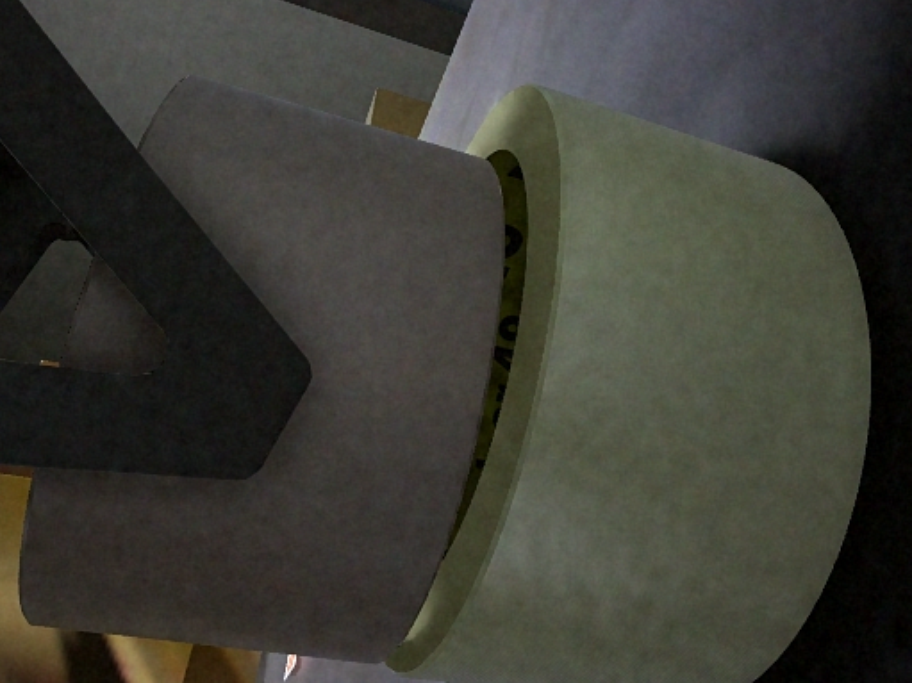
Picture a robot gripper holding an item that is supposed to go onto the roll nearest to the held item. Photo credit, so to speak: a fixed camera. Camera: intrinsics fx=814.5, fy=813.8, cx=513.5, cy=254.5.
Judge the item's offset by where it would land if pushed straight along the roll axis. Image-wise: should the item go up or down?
Up

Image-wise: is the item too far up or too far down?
Too far down

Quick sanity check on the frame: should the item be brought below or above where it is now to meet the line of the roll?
Above
